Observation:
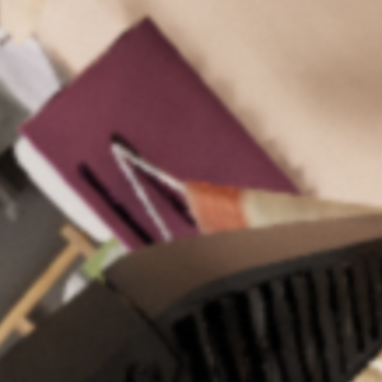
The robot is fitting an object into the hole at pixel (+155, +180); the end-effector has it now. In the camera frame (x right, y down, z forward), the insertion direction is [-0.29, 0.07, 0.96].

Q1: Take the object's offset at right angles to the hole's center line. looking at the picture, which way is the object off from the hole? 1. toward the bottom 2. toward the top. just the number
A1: 1
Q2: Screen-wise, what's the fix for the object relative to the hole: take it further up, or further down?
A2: Take it further up on the screen.
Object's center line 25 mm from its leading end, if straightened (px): x=159, y=204
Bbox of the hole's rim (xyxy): [108, 129, 200, 229]
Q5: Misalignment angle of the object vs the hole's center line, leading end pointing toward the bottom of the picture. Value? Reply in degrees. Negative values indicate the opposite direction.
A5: 0
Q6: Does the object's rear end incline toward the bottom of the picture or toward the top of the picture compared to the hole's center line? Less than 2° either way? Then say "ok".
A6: ok
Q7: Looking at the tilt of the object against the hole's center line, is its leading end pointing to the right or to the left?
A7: Left
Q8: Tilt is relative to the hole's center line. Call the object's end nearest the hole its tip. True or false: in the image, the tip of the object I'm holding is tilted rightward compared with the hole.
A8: False
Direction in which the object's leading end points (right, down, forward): [-0.41, 0.07, 0.91]
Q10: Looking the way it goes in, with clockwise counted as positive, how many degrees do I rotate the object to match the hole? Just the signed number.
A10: -10
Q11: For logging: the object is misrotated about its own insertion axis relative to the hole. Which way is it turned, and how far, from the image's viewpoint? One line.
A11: clockwise 10 degrees
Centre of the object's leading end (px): x=142, y=196
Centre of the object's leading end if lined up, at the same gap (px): x=157, y=181
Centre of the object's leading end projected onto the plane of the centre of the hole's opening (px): x=140, y=195
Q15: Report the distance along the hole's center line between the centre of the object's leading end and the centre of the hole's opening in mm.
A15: Unclear from nearly end-on: about 0 to 14 mm. A side view would help.
